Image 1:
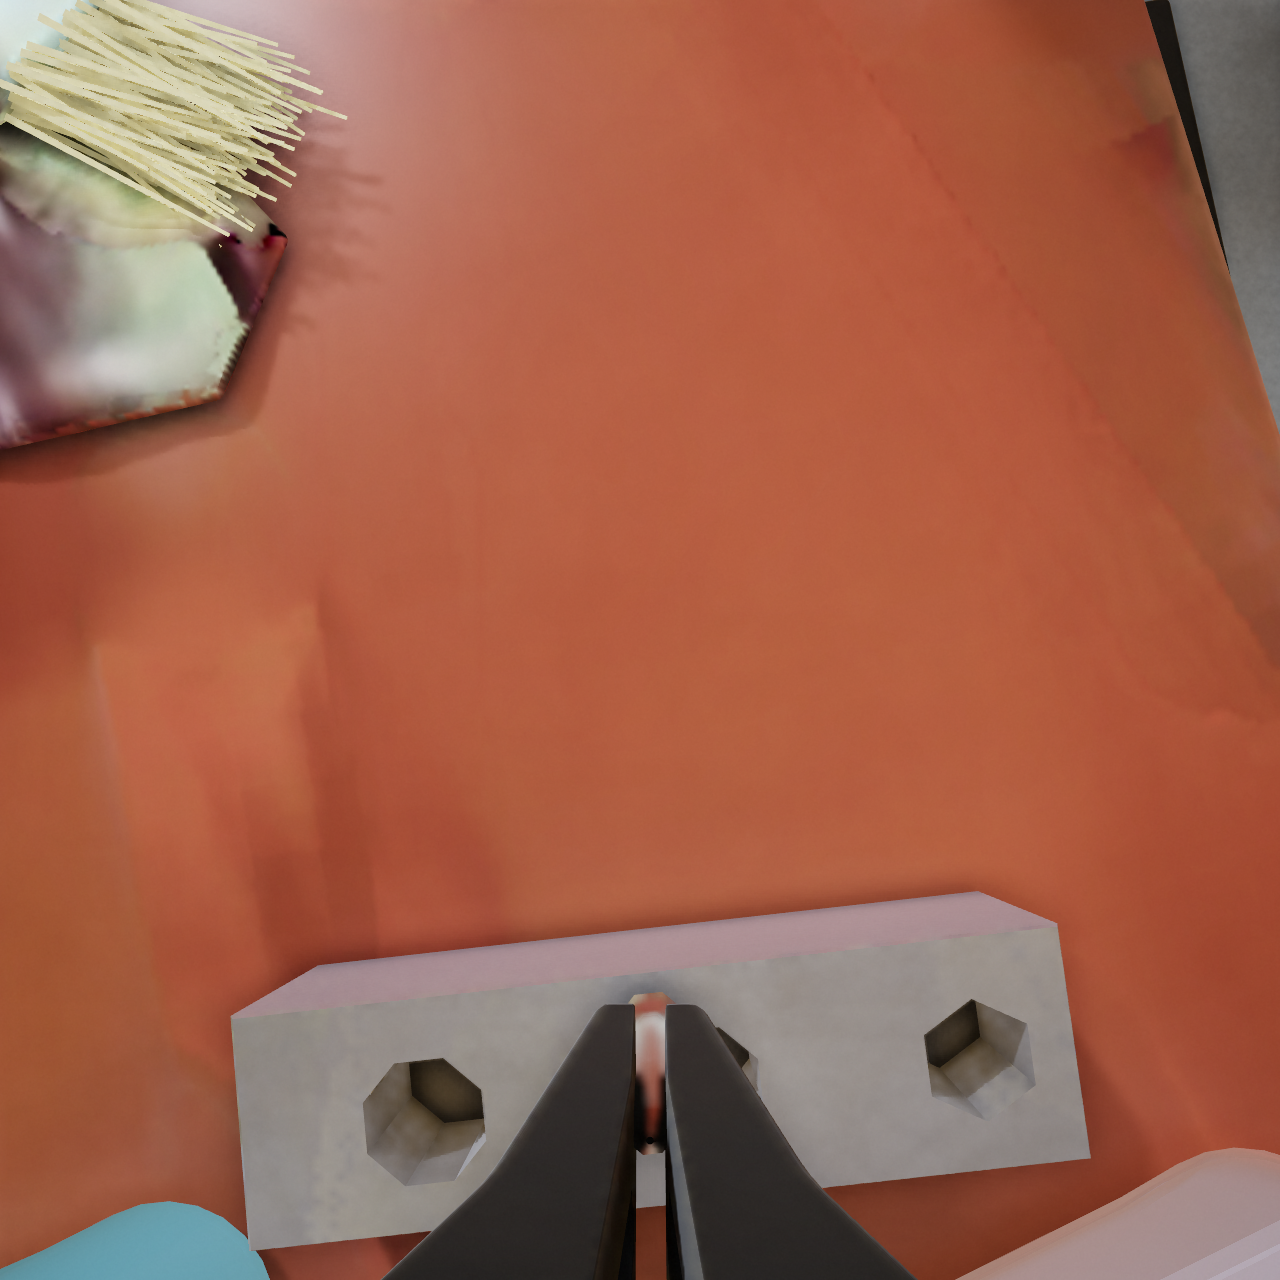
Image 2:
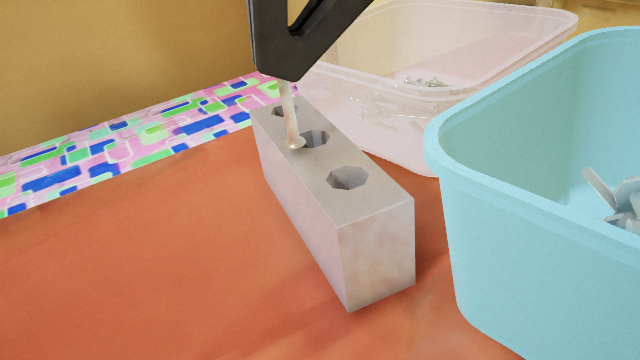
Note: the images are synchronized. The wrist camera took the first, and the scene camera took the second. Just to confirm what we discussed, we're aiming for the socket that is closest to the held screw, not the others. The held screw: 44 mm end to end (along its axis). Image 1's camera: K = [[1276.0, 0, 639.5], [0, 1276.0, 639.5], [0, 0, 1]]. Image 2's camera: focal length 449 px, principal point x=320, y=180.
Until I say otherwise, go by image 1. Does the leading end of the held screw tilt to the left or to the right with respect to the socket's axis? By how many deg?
0°
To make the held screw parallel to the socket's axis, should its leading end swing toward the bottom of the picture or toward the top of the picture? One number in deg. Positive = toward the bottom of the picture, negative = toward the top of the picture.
0
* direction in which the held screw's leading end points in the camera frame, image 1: [0.01, 0.10, 0.99]
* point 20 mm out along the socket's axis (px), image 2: x=303, y=90
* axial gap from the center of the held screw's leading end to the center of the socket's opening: 2.0 mm
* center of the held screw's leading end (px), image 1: x=651, y=1026
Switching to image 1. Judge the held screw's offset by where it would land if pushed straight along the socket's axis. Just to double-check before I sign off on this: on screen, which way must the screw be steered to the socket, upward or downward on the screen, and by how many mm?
Downward, 7.4 mm
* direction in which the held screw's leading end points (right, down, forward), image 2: [0.14, 0.82, 0.56]
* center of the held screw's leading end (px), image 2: x=295, y=145
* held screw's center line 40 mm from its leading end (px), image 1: x=650, y=1125
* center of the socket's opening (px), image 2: x=311, y=138
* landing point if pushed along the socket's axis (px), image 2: x=296, y=150
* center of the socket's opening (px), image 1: x=701, y=1091
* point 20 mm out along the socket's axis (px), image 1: x=707, y=1144
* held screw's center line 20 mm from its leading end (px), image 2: x=285, y=95
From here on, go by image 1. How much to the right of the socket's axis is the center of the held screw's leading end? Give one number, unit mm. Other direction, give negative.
-5.5
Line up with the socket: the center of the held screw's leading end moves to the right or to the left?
right
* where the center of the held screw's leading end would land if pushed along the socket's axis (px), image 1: x=652, y=1022
